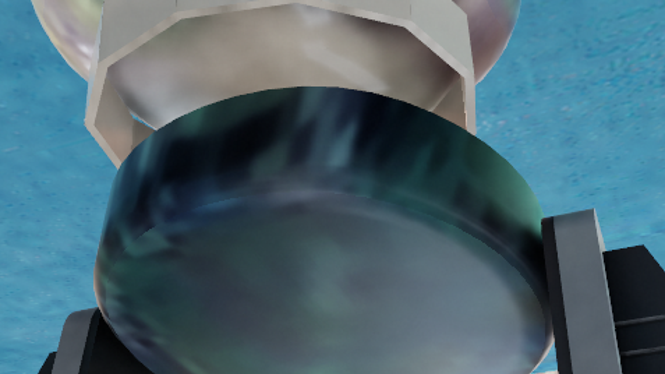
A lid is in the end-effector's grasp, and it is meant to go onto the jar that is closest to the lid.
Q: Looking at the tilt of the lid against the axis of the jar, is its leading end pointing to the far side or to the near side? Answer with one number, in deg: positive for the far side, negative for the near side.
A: 10

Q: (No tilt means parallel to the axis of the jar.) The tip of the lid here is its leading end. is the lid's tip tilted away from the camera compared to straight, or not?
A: yes

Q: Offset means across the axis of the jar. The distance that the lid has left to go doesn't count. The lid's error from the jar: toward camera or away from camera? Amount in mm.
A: Away from camera, 3.0 mm.

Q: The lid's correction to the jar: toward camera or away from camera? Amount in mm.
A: Toward camera, 3.0 mm.

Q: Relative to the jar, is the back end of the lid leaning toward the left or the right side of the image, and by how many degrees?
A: Toward the left side, 4 degrees
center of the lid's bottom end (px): (330, 249)
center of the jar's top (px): (284, 130)
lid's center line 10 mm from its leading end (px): (328, 305)
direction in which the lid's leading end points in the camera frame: [0.04, -0.81, 0.58]
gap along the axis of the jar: 19.6 mm
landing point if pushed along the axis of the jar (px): (326, 139)
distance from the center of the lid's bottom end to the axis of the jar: 7.3 mm
